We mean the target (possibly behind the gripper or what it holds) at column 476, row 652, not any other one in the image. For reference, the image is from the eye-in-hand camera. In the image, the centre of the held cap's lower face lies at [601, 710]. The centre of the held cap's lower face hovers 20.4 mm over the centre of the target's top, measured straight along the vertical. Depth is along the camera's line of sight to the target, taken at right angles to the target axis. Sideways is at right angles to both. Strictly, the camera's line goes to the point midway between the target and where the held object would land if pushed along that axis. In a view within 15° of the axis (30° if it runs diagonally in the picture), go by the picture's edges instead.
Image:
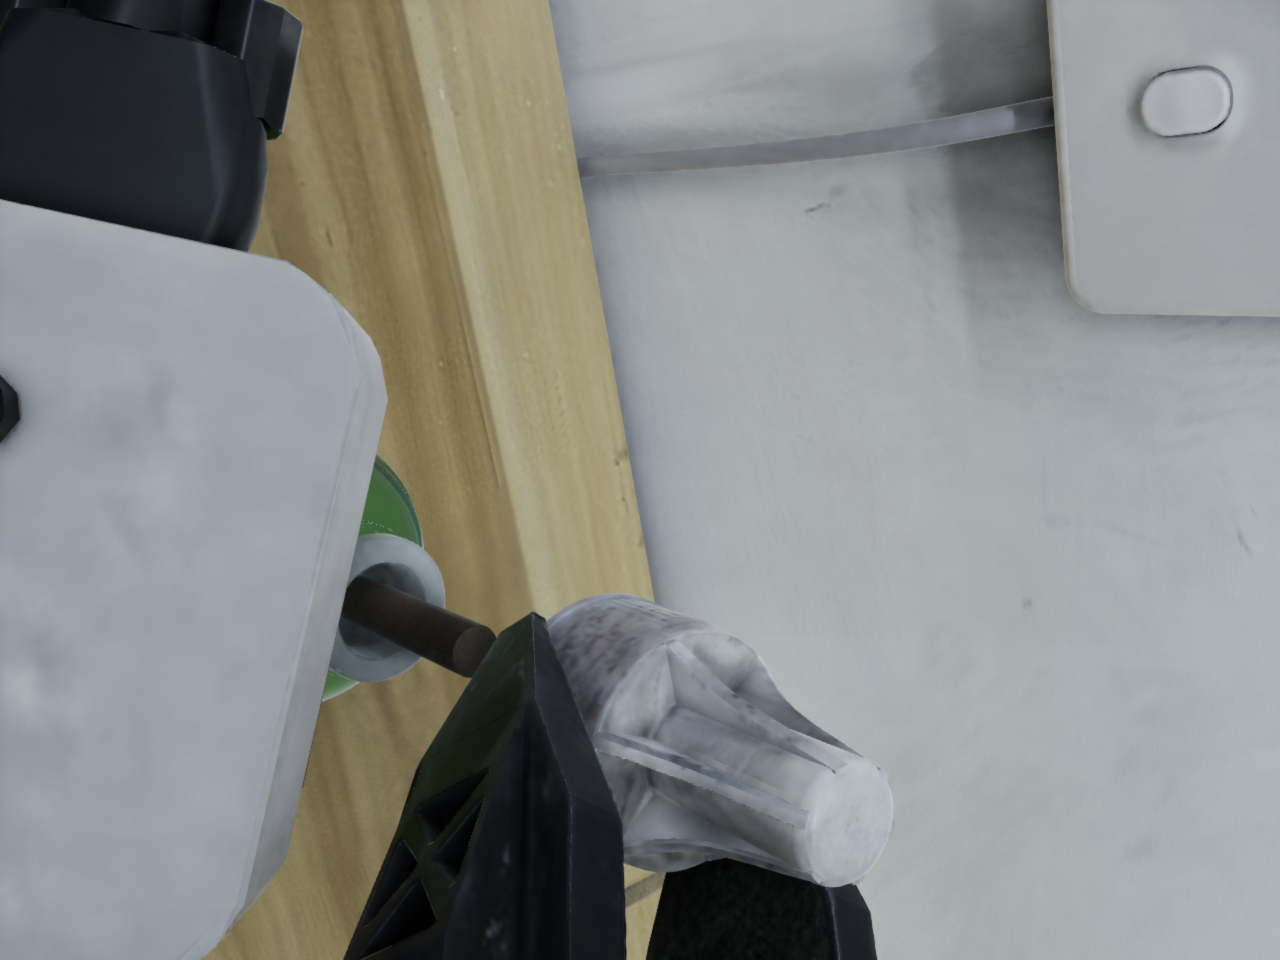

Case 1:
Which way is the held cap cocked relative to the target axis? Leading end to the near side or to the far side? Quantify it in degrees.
Far side, 7°
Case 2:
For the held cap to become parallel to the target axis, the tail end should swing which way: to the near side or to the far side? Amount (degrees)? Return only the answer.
Far side, 7°
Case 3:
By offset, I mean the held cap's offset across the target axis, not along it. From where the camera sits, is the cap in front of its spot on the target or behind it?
behind
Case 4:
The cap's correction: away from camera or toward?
Toward the camera.
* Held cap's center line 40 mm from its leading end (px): [847, 823]
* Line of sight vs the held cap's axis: 38°
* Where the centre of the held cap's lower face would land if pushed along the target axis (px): [500, 664]
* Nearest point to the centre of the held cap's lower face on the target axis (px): [576, 698]
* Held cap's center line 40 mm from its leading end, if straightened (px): [877, 838]
